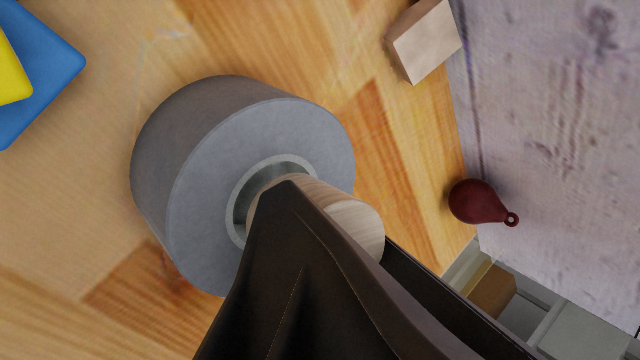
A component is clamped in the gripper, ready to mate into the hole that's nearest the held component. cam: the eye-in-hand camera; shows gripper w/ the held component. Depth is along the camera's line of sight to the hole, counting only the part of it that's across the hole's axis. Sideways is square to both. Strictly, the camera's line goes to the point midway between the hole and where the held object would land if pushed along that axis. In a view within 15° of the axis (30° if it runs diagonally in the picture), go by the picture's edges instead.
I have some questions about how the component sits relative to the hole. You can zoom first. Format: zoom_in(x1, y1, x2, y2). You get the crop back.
zoom_in(220, 150, 380, 310)
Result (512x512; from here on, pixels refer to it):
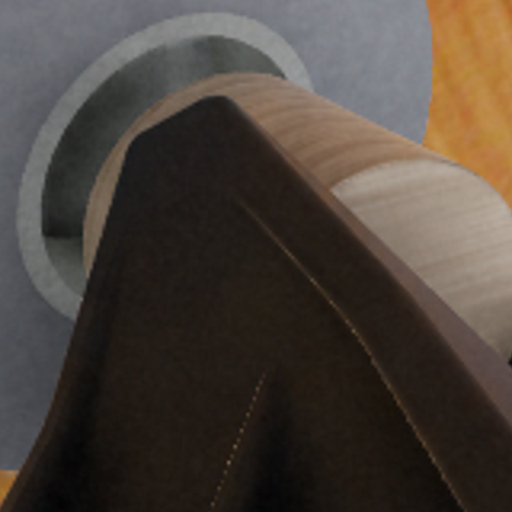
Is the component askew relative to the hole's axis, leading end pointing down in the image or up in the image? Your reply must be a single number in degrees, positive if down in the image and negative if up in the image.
+2
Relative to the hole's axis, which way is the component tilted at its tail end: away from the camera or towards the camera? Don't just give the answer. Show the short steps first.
Leading end at (224, 217)
10 mm back along its center line: (273, 253)
If it were straight, that would be at (282, 264)
The difference has a component of 12.2 px towards the camera
At about 6.96 px/mm, that's 12.2 / 6.96 = 1.8 mm
Its tail end leans asin(1.8 / 10) = 10° that way, so its leading end points away from the camera
=> towards
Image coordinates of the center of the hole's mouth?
(179, 177)
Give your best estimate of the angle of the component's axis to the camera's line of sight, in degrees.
35°
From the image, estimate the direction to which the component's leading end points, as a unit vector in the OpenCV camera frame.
[-0.53, -0.26, 0.81]
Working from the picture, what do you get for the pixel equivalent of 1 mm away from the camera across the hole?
6.9
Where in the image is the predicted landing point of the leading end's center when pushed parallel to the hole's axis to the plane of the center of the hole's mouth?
(175, 179)
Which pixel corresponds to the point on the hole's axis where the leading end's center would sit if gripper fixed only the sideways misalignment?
(227, 216)
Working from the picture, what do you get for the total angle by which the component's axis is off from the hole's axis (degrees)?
10°
